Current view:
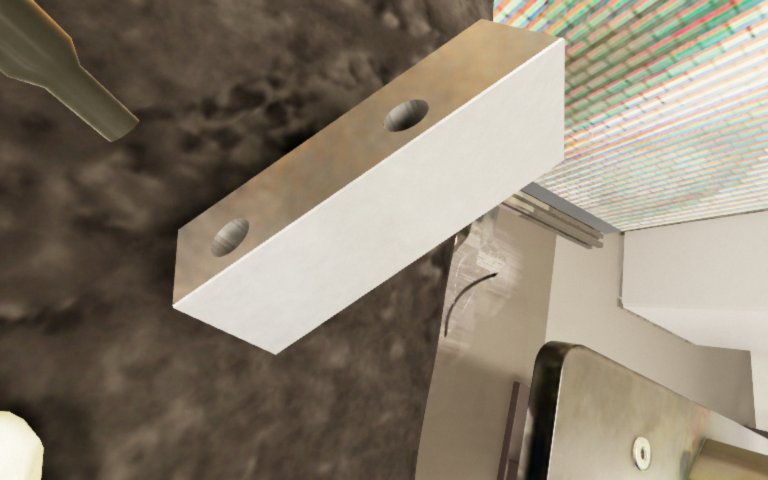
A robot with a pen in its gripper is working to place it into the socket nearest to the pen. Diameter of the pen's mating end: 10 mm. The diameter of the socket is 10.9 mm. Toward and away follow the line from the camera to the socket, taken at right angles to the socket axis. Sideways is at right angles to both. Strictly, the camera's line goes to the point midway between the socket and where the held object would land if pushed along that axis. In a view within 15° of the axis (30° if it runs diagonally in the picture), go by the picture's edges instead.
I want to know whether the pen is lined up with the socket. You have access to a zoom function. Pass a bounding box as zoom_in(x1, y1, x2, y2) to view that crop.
zoom_in(30, 0, 390, 360)
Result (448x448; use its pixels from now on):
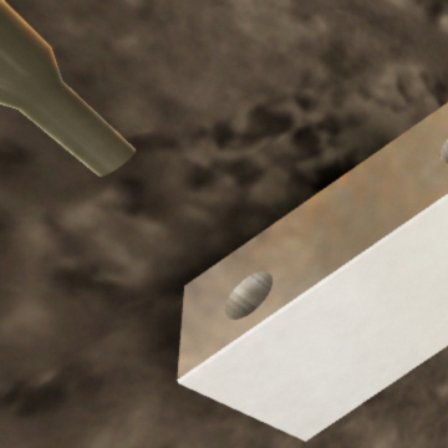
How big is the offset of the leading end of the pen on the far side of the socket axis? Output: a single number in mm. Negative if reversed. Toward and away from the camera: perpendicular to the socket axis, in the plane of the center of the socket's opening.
2.0
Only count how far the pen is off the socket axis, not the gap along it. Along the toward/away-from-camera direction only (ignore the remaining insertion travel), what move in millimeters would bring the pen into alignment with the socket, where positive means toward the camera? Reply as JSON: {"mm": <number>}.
{"mm": 2.0}
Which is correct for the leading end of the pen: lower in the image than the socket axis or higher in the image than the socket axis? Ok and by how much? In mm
3.7 mm higher
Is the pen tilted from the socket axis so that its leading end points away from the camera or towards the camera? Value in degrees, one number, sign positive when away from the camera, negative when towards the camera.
2
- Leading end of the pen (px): (117, 162)
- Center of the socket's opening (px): (248, 294)
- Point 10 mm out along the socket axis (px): (203, 261)
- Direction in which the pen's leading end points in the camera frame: [0.35, 0.58, 0.73]
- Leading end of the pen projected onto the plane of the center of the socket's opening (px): (258, 276)
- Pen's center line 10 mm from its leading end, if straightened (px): (37, 97)
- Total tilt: 3 degrees
